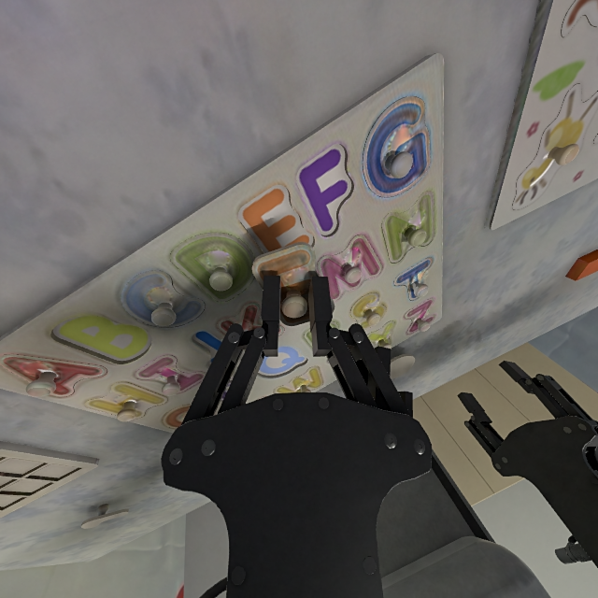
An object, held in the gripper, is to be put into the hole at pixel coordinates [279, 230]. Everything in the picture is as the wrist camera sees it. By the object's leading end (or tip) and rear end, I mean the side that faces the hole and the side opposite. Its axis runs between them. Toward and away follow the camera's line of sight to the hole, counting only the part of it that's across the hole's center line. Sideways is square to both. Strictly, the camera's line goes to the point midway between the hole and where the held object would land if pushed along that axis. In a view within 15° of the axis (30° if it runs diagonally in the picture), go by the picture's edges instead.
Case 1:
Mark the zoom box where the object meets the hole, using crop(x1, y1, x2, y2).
crop(180, 150, 390, 360)
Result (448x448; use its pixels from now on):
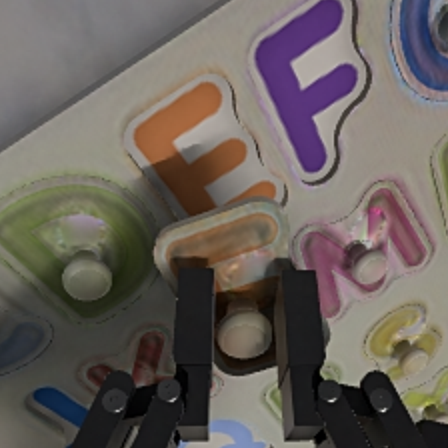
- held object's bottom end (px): [247, 292]
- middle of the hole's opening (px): [213, 171]
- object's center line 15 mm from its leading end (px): [251, 331]
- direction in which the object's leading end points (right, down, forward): [-0.06, -0.60, 0.80]
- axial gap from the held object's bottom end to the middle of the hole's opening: 35.6 mm
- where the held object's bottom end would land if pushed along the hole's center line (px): [210, 222]
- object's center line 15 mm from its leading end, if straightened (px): [269, 332]
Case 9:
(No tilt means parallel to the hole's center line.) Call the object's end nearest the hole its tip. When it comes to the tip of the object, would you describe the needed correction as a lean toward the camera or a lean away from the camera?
Toward
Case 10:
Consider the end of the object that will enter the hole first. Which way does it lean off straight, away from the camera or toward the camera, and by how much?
Away from the camera, 9°
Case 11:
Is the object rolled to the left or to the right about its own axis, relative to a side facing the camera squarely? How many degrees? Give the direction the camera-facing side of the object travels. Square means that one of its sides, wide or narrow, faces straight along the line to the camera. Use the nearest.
left, 17°
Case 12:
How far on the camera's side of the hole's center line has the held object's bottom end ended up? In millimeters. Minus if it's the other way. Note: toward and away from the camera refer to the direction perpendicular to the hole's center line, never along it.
-13.0
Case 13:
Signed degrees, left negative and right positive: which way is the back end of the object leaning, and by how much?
-12°
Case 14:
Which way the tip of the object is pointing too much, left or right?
It points too much to the right.
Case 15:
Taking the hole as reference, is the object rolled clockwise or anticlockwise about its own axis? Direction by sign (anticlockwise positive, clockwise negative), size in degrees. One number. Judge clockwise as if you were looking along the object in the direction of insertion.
-8
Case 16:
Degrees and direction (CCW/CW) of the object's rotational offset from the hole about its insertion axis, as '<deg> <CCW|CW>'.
8 CW
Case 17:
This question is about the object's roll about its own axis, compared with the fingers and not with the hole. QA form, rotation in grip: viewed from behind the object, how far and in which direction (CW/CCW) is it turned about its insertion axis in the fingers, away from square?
23° CCW
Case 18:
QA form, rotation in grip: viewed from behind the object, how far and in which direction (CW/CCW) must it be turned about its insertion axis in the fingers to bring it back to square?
23° CW
